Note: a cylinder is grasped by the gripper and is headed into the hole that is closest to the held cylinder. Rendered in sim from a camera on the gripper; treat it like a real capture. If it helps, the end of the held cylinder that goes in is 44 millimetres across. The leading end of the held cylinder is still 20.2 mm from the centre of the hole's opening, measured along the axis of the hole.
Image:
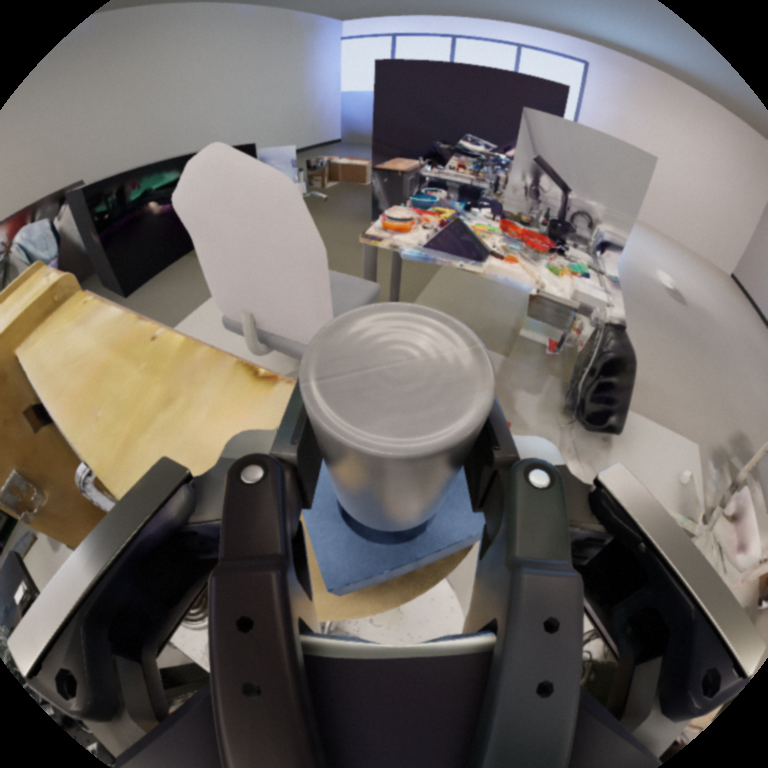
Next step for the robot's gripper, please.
It's lined up and straight, so guide it straight in.
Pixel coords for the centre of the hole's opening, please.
[388, 493]
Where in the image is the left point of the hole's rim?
[336, 485]
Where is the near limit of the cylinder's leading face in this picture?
[382, 531]
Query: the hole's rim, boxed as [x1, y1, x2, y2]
[336, 448, 439, 544]
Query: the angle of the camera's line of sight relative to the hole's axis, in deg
20.3°
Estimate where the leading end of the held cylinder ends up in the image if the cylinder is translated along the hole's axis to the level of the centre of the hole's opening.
[388, 493]
